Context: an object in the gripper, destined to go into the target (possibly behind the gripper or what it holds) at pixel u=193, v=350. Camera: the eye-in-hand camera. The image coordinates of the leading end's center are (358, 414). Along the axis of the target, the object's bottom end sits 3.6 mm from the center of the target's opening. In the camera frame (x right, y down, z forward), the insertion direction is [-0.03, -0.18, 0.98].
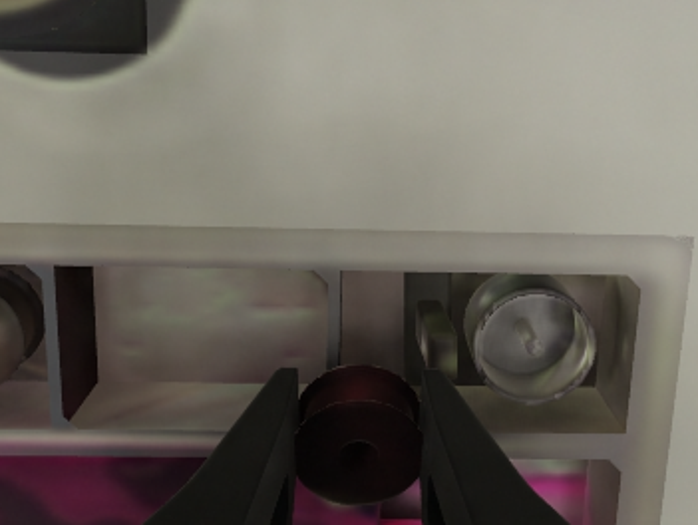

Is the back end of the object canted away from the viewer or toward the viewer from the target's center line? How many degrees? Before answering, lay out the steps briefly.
Leading end at (358, 414)
10 mm back along its center line: (358, 464)
If it were straight, that would be at (358, 453)
The difference has a component of 11.5 px away from the viewer
At about 6.07 px/mm, that's 11.5 / 6.07 = 1.9 mm
Its back end leans asin(1.9 / 10) = 11° that way, so its leading end points toward the viewer
Final answer: 11° away

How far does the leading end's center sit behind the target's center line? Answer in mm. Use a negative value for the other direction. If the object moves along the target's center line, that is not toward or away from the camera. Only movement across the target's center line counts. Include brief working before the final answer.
Leading end at (358, 414), target at (193, 350)
Gap along the axis ≈ 3.6 mm
Pushed straight in, it lands at (358, 402)
Its miss has a component of 17.1 px away from the viewer
Scale that way ≈ 5.51 px/mm
Offset = 17.1 / 5.51 = 3.1 mm
Final answer: 3.1

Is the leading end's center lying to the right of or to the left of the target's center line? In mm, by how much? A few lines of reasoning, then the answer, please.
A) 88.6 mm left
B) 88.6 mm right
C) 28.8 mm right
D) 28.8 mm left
Leading end at (358, 414), target at (193, 350)
Gap along the axis ≈ 3.6 mm
Pushed straight in, it lands at (358, 402)
Its miss has a component of 172.3 px to the right
Scale that way ≈ 5.98 px/mm
Offset = 172.3 / 5.98 = 28.8 mm
Final answer: C
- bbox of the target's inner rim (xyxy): [53, 264, 329, 431]
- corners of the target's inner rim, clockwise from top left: (53, 264), (329, 269), (326, 431), (62, 429)
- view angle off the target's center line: 30°
